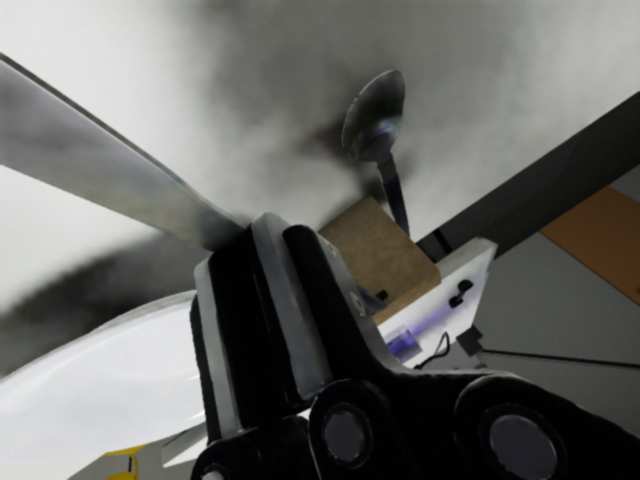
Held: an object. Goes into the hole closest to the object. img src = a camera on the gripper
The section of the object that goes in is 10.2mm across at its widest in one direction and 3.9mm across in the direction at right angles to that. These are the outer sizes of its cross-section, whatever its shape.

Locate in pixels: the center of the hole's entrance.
x=378, y=298

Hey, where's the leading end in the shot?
x=379, y=308

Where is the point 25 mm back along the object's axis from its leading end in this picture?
x=365, y=301

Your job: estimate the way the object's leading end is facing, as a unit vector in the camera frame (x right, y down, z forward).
[0.48, 0.34, 0.81]

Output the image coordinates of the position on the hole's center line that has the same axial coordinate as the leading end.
x=378, y=298

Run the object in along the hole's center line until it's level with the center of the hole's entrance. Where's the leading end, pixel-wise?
x=380, y=308

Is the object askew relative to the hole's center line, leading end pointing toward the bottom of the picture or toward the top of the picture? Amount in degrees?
up, 4°

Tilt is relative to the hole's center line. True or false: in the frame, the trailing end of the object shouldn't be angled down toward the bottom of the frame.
True

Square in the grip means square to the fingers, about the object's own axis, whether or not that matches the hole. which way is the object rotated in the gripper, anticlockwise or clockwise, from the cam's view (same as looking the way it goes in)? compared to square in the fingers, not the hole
clockwise

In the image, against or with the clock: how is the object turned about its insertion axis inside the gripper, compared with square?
with the clock

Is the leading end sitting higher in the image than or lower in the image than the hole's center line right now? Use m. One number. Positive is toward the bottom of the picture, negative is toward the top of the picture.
+0.0061

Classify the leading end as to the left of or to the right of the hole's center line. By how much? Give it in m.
right, 0.0002 m

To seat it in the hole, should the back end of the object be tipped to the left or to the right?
right

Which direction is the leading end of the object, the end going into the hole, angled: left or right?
right

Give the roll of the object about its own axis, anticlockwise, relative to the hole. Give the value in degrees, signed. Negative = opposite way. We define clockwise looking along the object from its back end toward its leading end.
-15
